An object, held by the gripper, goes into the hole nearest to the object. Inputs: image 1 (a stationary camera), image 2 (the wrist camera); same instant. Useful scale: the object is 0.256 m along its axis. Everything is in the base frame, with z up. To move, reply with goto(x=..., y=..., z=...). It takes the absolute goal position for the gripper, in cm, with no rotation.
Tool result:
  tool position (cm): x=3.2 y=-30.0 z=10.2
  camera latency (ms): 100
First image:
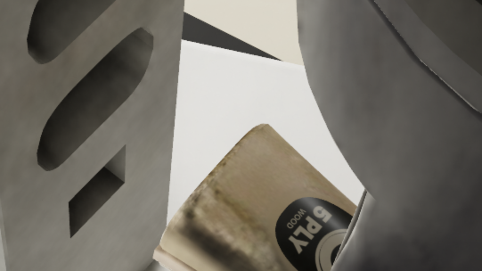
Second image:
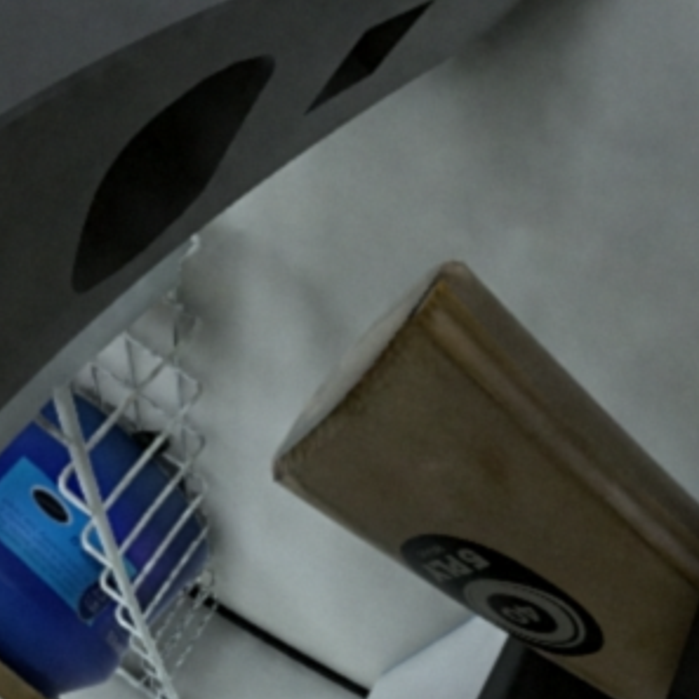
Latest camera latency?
100 ms
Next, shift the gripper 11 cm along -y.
goto(x=3.2, y=-41.0, z=10.2)
